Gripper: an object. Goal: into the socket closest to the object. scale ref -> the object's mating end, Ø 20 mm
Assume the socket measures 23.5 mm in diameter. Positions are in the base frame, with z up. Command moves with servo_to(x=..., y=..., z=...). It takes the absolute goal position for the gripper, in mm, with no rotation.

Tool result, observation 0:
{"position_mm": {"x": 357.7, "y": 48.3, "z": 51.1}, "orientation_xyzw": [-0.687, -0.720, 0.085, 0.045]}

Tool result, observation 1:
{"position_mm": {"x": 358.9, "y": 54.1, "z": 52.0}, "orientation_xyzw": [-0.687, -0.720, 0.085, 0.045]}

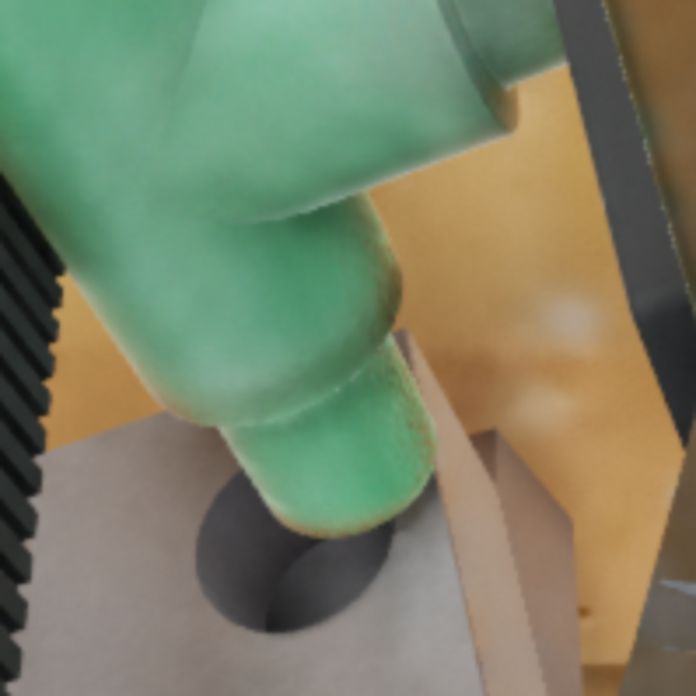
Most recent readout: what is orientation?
[-0.687, -0.720, 0.085, 0.045]
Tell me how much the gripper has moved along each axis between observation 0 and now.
{"x": 1.2, "y": 5.8, "z": 0.9}
